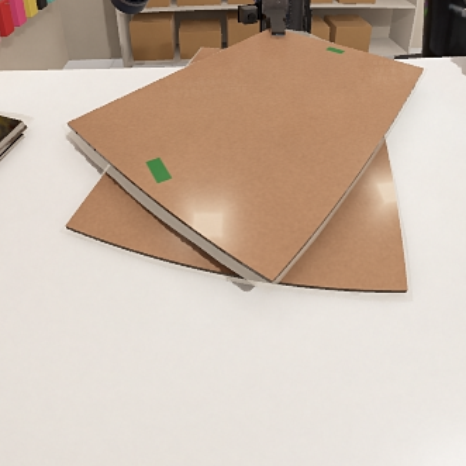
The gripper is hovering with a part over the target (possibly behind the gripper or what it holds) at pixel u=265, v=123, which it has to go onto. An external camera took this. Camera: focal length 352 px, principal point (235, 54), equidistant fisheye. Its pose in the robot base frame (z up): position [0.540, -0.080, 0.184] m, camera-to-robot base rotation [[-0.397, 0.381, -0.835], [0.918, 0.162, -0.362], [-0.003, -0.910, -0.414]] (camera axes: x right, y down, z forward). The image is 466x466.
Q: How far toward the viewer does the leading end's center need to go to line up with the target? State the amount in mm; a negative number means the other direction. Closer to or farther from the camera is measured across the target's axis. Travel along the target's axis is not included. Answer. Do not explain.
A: 24.7

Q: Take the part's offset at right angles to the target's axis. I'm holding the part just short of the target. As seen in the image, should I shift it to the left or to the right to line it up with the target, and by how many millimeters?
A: To the left, 7.7 mm

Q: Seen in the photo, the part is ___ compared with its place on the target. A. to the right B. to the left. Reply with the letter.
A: A

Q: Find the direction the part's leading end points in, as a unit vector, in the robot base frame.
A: [0.00, 0.02, -1.00]

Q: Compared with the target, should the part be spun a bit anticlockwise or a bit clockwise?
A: anticlockwise

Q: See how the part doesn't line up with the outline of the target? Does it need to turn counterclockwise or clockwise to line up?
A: counterclockwise

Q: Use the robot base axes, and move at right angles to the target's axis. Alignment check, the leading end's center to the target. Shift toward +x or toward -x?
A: +x

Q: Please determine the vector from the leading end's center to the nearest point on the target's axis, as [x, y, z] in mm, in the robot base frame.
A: [25.8, -0.4, 0.0]

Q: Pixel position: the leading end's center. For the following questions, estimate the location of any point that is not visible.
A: (276, 97)

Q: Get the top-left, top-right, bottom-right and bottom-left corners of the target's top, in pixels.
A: (202, 46), (367, 62), (408, 290), (64, 225)

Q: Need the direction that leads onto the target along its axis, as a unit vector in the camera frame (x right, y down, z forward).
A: [0.00, 0.91, 0.41]

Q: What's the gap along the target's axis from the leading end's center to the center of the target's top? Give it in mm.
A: 11.7 mm

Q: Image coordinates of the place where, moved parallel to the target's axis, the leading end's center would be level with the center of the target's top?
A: (275, 108)
